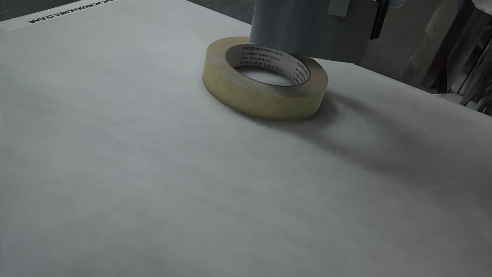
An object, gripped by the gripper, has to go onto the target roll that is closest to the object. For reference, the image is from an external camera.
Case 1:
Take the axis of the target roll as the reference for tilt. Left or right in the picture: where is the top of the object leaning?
Left
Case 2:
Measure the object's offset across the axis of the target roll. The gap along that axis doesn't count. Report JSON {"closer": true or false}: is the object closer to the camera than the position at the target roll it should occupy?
{"closer": true}
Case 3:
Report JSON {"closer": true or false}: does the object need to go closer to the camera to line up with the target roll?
{"closer": false}
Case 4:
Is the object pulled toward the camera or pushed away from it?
pulled
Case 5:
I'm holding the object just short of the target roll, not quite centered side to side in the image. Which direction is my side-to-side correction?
Leftward.
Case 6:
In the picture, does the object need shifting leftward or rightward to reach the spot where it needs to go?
It needs shifting leftward.
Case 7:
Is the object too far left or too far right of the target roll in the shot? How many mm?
Right, 29 mm
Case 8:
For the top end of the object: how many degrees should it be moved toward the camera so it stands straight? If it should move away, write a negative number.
+17°
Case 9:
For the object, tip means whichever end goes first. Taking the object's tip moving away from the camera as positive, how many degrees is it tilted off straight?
-17°
